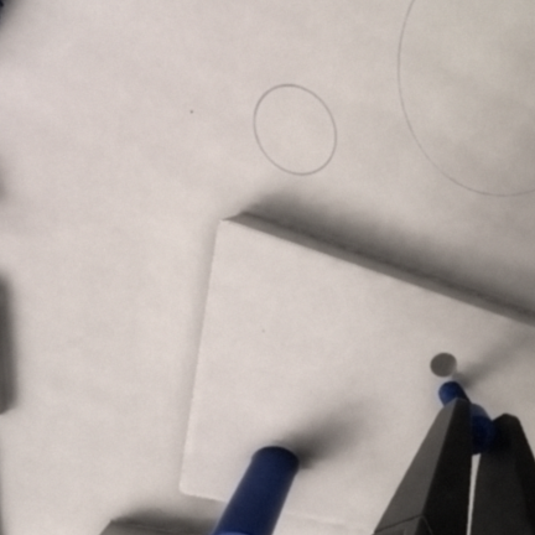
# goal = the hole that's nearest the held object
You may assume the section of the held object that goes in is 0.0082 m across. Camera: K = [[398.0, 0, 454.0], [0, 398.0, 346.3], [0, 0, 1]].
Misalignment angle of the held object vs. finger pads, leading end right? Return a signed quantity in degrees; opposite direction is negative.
0
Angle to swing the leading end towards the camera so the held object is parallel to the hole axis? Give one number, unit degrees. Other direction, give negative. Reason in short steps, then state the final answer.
Leading end at (449, 391)
20 mm back along its center line: (466, 420)
If it were straight, that would be at (454, 427)
The difference has a component of 4.0 px closer to the camera
At about 2.75 px/mm, that's 4.0 / 2.75 = 1.5 mm
Its back end leans asin(1.5 / 20) = 4° that way, so its leading end points farther from the camera
Answer: 4
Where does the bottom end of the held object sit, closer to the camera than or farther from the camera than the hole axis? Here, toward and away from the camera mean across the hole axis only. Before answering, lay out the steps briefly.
Leading end at (449, 391), hole at (444, 365)
Gap along the axis ≈ 2.6 mm
Pushed straight in, it lands at (449, 387)
Its miss has a component of 22.3 px farther from the camera
Scale that way ≈ 2.54 px/mm
Offset = 22.3 / 2.54 = 8.8 mm
Answer: Farther
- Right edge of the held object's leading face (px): (461, 388)
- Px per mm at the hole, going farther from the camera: 2.6
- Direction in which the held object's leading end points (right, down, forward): [-0.26, -0.33, 0.91]
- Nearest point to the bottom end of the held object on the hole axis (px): (444, 369)
